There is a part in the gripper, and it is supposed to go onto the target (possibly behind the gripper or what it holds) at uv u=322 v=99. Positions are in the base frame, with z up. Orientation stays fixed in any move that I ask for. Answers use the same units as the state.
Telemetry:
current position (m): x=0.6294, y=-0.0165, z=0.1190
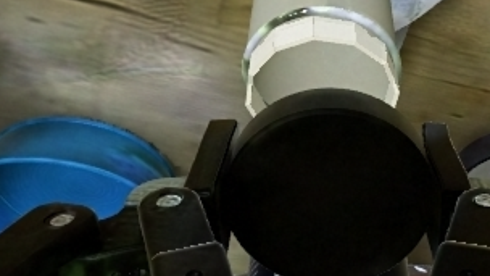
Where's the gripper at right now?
x=0.6294, y=-0.0165, z=0.1190
